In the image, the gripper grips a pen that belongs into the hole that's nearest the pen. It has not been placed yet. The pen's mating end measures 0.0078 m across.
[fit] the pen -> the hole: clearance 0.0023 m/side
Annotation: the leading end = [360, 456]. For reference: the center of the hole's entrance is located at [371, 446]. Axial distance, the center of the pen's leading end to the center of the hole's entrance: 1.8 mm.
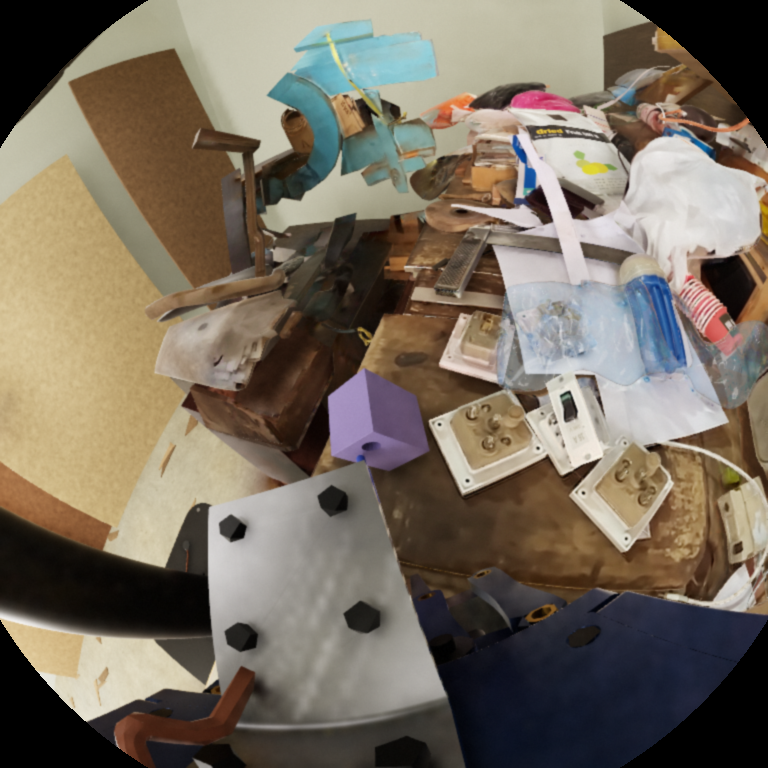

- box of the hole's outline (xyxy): [361, 441, 381, 450]
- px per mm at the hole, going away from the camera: 0.7
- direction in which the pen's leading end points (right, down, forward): [-0.27, -0.62, 0.74]
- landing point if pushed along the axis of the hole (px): [359, 454]
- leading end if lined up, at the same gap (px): [371, 448]
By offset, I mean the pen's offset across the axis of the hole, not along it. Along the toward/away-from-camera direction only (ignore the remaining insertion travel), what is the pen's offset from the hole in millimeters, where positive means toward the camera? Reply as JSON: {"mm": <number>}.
{"mm": -10.0}
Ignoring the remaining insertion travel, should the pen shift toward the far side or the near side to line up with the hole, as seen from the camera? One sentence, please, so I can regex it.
It should shift toward the near side.
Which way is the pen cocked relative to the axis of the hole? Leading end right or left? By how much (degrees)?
left, 7°
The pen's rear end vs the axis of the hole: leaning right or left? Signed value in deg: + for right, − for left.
7
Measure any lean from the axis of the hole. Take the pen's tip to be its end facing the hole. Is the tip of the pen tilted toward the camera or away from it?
away
